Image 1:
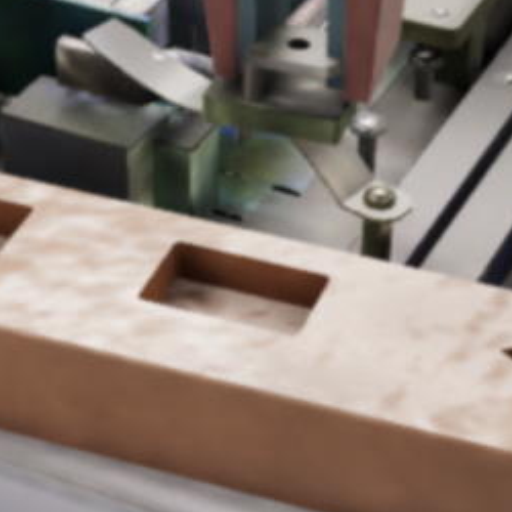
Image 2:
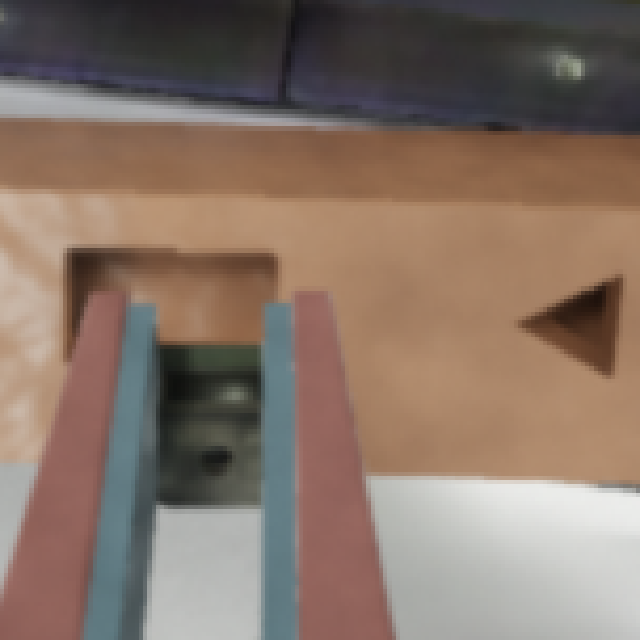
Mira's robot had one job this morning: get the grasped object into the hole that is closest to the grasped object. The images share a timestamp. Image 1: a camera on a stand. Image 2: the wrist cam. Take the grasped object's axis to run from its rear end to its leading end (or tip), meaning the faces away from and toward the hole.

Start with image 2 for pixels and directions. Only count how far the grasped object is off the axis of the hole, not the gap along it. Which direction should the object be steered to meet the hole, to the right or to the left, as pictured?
It should be steered to the left.
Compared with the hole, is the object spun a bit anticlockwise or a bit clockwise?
anticlockwise
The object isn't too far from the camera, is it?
No, it isn't.
